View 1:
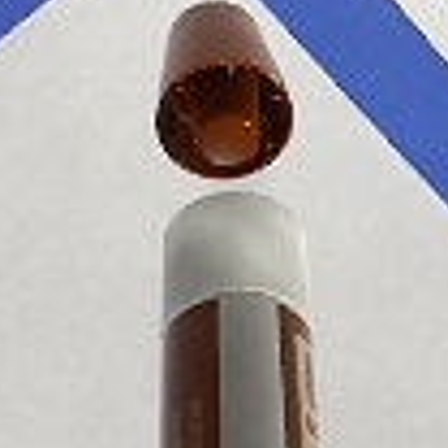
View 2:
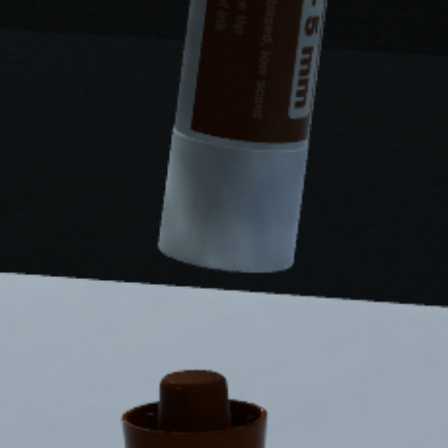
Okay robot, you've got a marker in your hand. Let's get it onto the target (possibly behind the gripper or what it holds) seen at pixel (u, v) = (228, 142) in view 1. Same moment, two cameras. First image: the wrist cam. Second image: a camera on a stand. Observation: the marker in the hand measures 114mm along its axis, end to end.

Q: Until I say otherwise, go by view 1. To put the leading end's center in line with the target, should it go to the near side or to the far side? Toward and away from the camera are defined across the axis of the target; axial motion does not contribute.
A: Near side
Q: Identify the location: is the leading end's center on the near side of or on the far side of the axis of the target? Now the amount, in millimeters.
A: 5 mm to the far side
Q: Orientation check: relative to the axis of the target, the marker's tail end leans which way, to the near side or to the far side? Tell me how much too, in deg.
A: 8 deg to the far side
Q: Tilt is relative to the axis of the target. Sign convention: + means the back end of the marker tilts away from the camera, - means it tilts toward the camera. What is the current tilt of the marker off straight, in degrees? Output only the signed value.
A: +8
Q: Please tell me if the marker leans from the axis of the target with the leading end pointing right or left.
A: Right
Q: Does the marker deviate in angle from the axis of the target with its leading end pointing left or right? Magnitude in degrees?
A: 4 deg right
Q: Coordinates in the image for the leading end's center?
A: (234, 242)
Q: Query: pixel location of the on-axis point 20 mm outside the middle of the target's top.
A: (240, 230)
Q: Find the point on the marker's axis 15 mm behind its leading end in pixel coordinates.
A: (237, 332)
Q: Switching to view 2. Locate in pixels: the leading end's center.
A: (225, 256)
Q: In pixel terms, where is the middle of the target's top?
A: (193, 376)
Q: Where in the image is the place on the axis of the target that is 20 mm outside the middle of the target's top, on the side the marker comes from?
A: (188, 227)
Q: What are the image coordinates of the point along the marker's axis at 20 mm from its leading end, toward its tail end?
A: (244, 107)
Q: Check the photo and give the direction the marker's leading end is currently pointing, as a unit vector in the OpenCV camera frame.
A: [-0.11, 0.96, 0.24]
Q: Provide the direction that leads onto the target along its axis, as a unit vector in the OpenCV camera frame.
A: [0.04, 0.97, 0.25]
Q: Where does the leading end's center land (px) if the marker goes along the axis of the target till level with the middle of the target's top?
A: (228, 372)
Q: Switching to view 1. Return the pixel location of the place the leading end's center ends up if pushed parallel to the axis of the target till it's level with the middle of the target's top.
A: (225, 174)
